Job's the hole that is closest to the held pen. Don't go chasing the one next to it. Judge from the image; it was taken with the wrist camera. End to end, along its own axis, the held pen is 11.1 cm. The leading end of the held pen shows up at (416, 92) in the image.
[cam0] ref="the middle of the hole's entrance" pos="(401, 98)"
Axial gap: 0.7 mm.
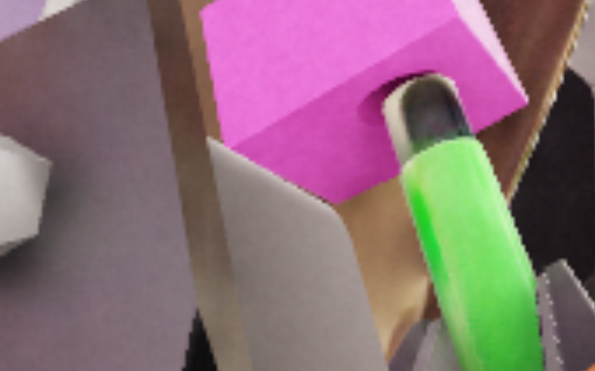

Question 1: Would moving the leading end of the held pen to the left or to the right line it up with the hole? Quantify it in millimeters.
left, 3.9 mm
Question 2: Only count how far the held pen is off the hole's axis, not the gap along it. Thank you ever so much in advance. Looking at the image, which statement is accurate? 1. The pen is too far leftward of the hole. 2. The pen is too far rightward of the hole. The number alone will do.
2
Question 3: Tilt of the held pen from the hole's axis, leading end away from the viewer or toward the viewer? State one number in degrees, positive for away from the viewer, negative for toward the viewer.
1
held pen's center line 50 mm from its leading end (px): (483, 280)
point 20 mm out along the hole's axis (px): (426, 165)
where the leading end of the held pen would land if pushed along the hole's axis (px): (415, 90)
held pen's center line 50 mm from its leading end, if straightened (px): (488, 279)
